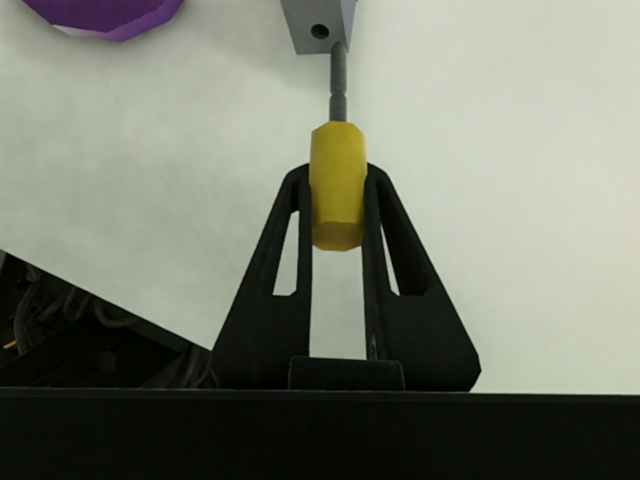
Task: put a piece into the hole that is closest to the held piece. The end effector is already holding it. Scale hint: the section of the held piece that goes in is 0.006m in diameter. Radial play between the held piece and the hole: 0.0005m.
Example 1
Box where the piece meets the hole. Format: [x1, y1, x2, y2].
[250, 0, 390, 140]
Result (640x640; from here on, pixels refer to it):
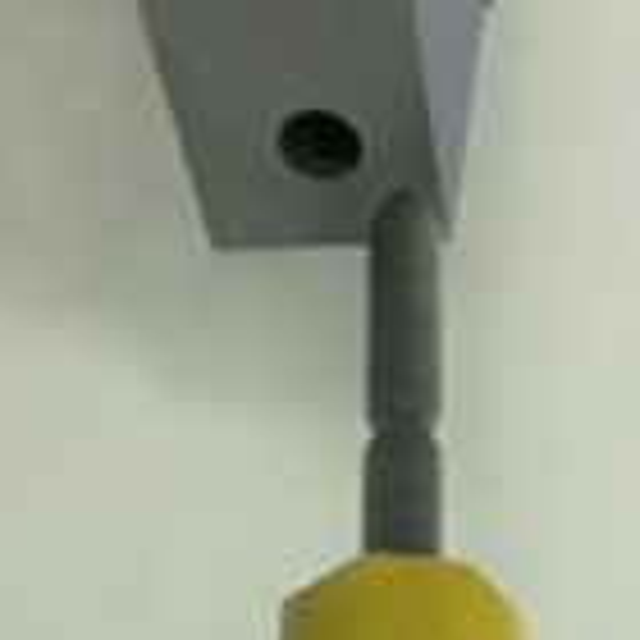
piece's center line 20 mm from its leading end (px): (403, 372)
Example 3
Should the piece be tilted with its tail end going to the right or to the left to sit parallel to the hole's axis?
left
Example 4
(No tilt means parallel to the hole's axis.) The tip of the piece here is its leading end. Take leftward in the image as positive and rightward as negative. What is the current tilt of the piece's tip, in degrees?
5°
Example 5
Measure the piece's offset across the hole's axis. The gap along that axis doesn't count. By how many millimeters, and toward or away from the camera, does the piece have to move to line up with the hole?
1.6 mm toward the camera.
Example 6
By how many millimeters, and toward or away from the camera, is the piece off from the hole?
1.6 mm away from the camera.
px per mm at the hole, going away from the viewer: 9.9
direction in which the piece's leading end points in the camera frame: [0.03, -0.88, 0.48]
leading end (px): (405, 205)
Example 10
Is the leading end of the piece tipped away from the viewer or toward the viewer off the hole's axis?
away
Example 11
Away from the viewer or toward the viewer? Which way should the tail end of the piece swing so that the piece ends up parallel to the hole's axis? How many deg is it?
11° away
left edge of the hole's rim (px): (277, 137)
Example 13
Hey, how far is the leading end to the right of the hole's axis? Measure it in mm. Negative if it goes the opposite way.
7.7
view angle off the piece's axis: 35°
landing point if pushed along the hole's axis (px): (409, 178)
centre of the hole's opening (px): (319, 145)
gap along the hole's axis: 2.9 mm
